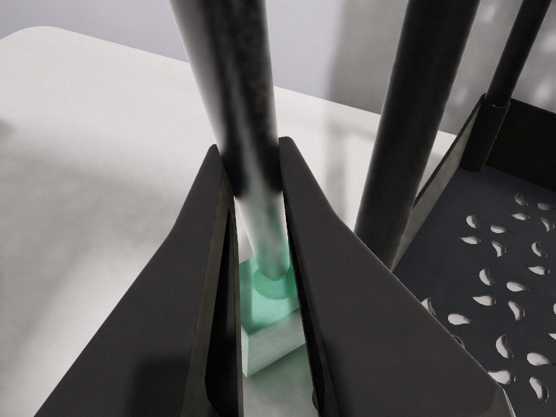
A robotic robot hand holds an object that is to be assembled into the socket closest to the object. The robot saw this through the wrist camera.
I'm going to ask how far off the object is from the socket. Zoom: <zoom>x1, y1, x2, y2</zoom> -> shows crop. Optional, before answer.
<zoom>210, 200, 380, 370</zoom>
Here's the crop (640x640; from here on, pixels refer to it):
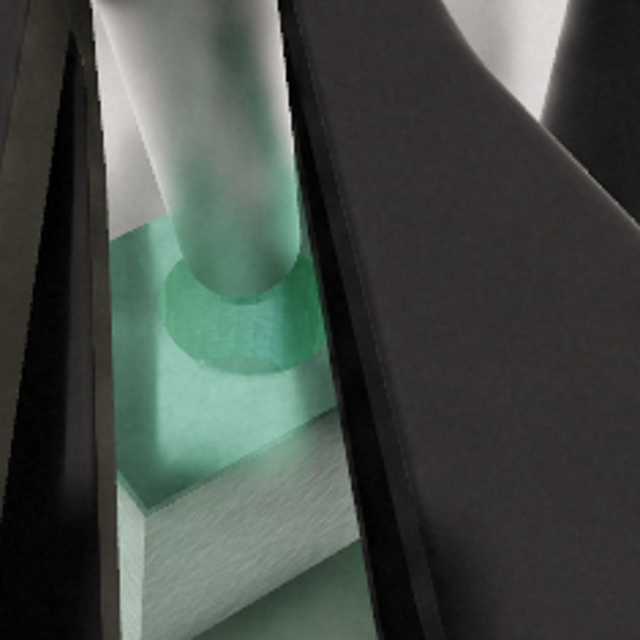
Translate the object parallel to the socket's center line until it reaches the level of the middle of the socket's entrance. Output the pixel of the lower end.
(238, 262)
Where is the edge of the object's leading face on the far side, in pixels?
(243, 182)
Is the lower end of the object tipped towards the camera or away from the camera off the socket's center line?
Away
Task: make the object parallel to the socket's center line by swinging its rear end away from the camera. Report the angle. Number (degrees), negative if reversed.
+27
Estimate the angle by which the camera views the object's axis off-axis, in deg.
14°
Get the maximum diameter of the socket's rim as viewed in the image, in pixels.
176 px
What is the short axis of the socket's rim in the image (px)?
137 px
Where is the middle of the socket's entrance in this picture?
(248, 304)
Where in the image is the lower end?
(240, 239)
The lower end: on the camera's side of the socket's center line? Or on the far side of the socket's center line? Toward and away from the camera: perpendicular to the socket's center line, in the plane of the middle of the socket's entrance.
Far side
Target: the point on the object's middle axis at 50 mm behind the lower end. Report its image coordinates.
(208, 87)
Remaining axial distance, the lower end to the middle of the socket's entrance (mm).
3.6 mm
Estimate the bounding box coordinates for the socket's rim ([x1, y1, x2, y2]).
[160, 237, 335, 375]
